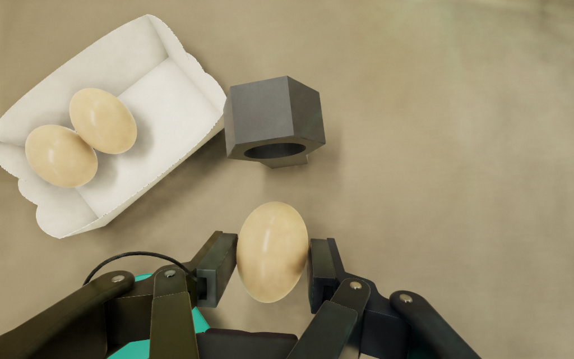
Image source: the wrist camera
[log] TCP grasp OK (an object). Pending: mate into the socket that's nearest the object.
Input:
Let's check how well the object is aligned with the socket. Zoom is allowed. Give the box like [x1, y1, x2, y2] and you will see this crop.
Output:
[140, 69, 430, 359]
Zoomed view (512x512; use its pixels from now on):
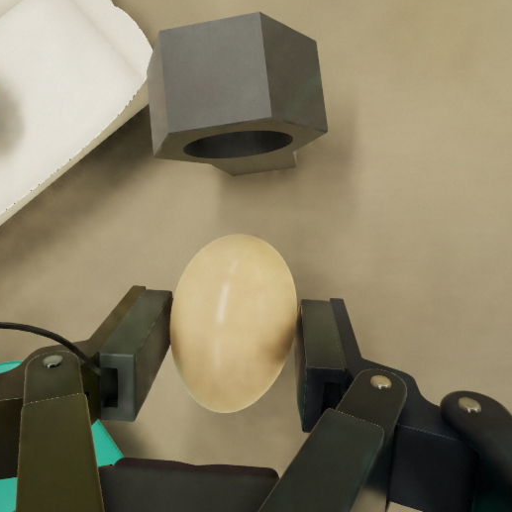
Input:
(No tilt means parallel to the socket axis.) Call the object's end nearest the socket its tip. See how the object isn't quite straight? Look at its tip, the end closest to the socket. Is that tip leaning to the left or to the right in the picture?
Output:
Right
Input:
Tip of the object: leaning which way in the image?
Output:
Right
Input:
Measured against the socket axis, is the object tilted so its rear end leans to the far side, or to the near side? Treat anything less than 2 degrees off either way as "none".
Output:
Far side
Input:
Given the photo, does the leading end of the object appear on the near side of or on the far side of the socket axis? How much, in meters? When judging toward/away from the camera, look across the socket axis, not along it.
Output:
Near side, 0.013 m
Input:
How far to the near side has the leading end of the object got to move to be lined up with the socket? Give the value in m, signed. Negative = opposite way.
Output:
-0.013
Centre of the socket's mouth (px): (238, 145)
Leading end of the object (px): (246, 234)
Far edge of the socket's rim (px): (239, 157)
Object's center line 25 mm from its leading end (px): (235, 307)
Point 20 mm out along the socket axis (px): (244, 198)
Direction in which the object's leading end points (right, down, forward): [0.15, -0.99, -0.02]
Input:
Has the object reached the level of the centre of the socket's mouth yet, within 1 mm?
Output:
No
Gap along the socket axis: 0.034 m
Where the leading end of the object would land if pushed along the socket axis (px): (236, 137)
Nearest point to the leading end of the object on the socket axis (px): (248, 236)
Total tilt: 17 degrees
